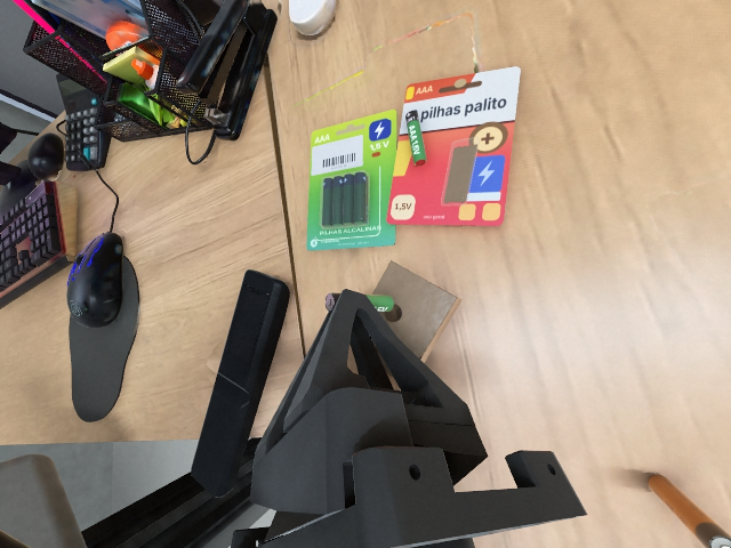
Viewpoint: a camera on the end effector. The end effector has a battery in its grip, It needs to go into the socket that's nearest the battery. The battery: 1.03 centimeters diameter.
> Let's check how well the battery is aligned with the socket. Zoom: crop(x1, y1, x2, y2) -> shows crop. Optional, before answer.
crop(330, 230, 450, 350)
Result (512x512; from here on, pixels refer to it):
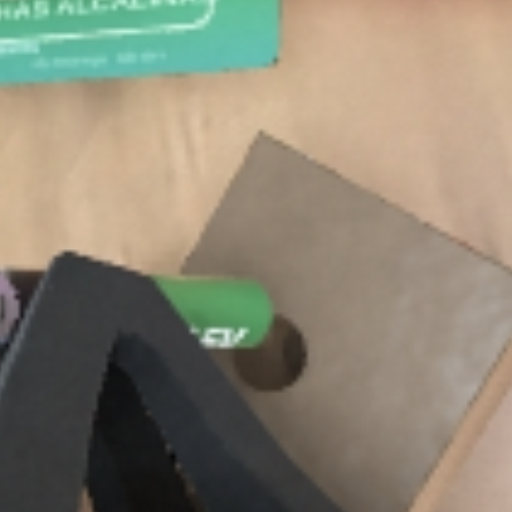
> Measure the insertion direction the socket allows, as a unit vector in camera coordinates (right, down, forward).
[0.40, 0.13, 0.91]
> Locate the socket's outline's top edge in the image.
[269, 313]
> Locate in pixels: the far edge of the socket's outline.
[231, 351]
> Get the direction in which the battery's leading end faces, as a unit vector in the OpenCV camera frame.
[0.78, 0.09, 0.62]
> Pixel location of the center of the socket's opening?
[268, 353]
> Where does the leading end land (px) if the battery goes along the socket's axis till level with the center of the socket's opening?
[259, 314]
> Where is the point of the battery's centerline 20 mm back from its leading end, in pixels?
[144, 311]
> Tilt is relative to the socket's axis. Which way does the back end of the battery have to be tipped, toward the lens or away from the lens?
Toward the lens
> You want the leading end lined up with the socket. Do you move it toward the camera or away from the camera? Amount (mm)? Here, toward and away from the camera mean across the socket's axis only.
Toward, 1.6 mm
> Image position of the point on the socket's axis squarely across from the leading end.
[258, 353]
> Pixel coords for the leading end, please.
[249, 313]
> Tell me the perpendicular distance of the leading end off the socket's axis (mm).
6.1 mm
